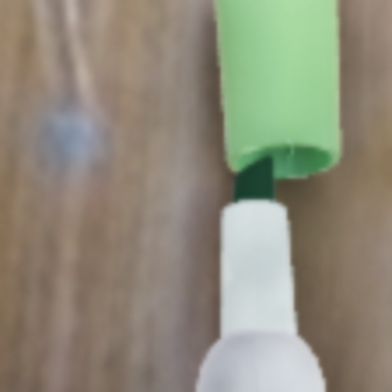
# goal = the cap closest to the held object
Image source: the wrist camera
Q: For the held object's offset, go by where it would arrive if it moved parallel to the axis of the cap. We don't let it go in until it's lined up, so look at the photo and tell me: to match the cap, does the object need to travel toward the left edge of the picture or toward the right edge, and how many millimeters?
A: Toward the right edge, 3.1 mm

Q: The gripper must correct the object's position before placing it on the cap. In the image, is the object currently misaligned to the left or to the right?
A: To the left

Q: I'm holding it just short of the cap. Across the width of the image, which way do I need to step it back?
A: To the right.

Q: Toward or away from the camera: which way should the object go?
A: Away from the camera
